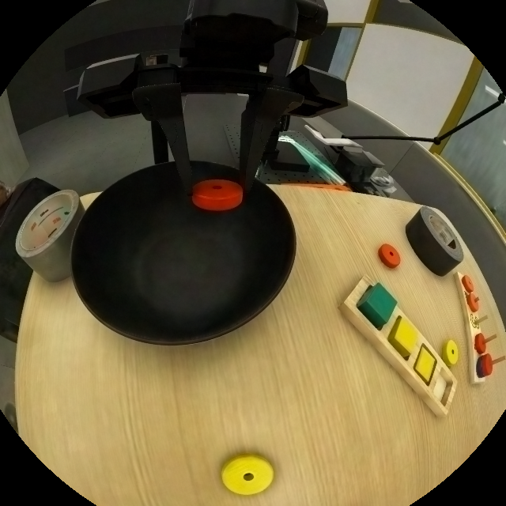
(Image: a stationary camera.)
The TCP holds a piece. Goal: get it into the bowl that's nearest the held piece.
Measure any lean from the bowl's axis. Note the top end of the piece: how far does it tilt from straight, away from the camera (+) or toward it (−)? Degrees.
14°
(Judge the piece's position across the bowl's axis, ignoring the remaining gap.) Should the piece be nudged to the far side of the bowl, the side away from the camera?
No
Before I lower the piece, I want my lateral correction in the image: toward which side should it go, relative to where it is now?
The left.
